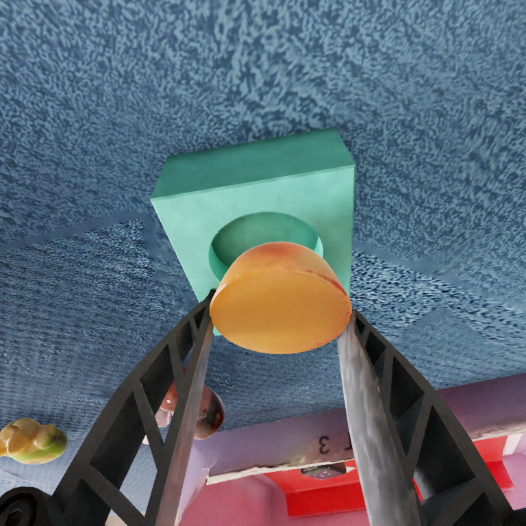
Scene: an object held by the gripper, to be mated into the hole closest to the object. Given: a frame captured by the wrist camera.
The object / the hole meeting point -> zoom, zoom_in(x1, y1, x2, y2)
zoom_in(190, 170, 410, 390)
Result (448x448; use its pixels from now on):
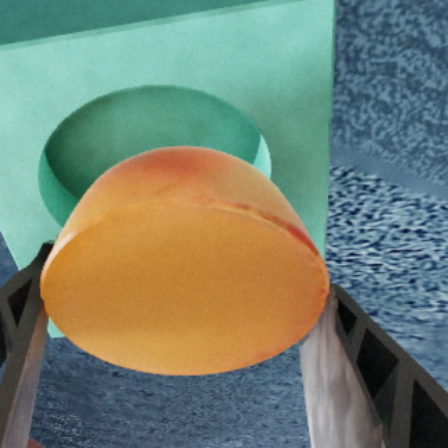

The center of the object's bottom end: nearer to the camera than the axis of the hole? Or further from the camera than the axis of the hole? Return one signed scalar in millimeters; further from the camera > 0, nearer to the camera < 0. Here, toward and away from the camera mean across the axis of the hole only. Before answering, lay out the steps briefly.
Leading end at (181, 216), hole at (154, 182)
Gap along the axis ≈ 7.4 mm
Pushed straight in, it lands at (178, 184)
Its miss has a component of 3.7 px further from the camera
Scale that way ≈ 4.43 px/mm
Offset = 3.7 / 4.43 = 0.8 mm
=> 0.8

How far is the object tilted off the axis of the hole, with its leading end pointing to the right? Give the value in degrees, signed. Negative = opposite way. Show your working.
Leading end at (181, 216)
10 mm back along its center line: (182, 265)
If it were straight, that would be at (187, 265)
The difference has a component of 4.3 px to the left
At about 6.83 px/mm, that's 4.3 / 6.83 = 0.6 mm
Its tail end leans asin(0.6 / 10) = 3° that way, so its leading end points to the right
=> 3

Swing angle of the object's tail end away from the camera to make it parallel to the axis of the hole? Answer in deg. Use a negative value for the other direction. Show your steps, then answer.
Leading end at (181, 216)
10 mm back along its center line: (182, 265)
If it were straight, that would be at (187, 265)
The difference has a component of 0.4 px further from the camera
At about 4.4 px/mm, that's 0.4 / 4.4 = 0.1 mm
Its tail end leans asin(0.1 / 10) = 1° that way, so its leading end points nearer to the camera
=> -1

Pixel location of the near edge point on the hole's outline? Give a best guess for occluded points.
(144, 85)

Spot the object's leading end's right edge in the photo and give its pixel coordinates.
(281, 212)

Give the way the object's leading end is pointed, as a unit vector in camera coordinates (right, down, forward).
[0.02, -0.70, 0.72]

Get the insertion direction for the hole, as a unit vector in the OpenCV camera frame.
[-0.04, -0.69, 0.73]

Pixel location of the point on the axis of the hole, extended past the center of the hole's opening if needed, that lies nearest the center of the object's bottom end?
(156, 214)
